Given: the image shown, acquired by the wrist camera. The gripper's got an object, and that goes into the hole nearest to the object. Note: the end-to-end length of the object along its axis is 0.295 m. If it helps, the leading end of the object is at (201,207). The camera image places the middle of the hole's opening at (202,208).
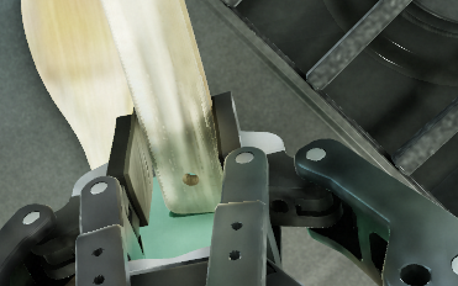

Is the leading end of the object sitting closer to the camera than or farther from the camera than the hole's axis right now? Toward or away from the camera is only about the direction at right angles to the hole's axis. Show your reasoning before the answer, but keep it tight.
Leading end at (201,207), hole at (202,208)
Gap along the axis ≈ 1.8 mm
Pushed straight in, it lands at (202,211)
Its miss has a component of 2.2 px closer to the camera
Scale that way ≈ 1.4 px/mm
Offset = 2.2 / 1.4 = 1.6 mm
Answer: Closer
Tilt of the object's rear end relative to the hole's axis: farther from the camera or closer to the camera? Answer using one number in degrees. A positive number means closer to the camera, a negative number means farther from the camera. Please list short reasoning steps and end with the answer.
If it were straight, the object would be seen about 57° from end-on
It's seen about 43° from end-on
Its rear end leans 57 - 43 = 14° closer to the camera, so its leading end points farther from the camera
Answer: 14
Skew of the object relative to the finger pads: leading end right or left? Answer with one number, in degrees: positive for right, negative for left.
-1
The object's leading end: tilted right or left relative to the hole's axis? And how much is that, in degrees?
1° left
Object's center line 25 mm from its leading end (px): (186,161)
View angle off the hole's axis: 57°
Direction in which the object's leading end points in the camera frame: [0.24, 0.76, 0.61]
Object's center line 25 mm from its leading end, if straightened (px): (182,153)
